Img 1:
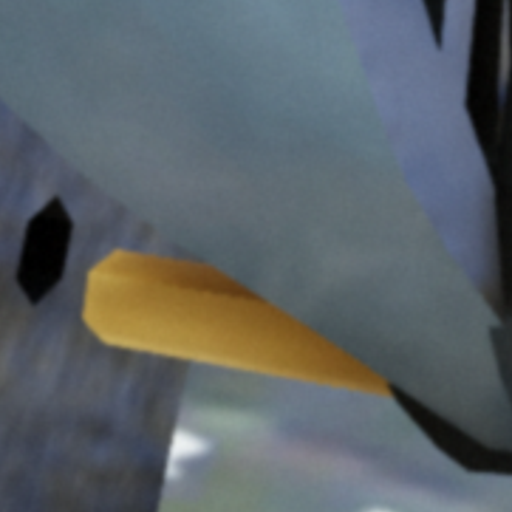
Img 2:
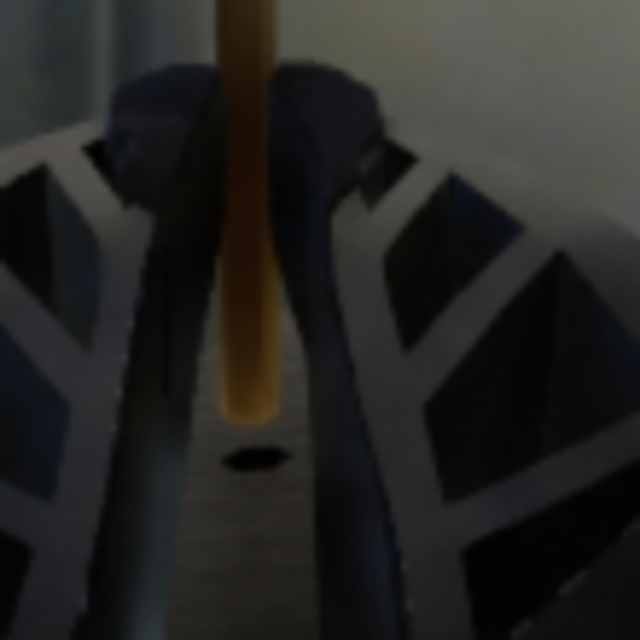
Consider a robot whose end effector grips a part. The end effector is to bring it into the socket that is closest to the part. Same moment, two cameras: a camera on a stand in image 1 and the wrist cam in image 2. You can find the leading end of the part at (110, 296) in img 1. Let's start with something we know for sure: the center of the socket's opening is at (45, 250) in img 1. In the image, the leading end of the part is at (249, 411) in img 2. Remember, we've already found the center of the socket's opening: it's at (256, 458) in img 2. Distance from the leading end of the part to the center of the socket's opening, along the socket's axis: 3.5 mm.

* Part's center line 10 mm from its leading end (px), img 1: (274, 325)
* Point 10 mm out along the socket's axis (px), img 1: (221, 296)
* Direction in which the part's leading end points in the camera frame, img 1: [-0.76, -0.14, 0.64]
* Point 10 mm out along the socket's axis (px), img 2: (242, 346)
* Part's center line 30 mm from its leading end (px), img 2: (246, 72)
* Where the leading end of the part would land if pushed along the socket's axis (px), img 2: (254, 449)
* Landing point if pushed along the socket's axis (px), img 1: (50, 280)
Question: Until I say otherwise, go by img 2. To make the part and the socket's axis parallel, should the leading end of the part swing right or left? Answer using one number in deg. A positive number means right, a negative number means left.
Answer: 5.5
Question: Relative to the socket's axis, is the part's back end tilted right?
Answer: Yes
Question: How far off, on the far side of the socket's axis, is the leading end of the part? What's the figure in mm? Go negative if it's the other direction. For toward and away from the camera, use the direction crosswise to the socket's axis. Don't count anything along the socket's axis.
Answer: 2
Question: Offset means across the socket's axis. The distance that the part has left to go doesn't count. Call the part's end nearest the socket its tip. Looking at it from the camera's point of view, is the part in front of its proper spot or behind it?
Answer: behind
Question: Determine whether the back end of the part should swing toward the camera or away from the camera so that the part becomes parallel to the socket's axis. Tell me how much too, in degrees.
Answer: Away, 10.6 degrees
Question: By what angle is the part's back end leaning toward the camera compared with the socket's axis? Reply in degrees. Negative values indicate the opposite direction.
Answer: 10.6
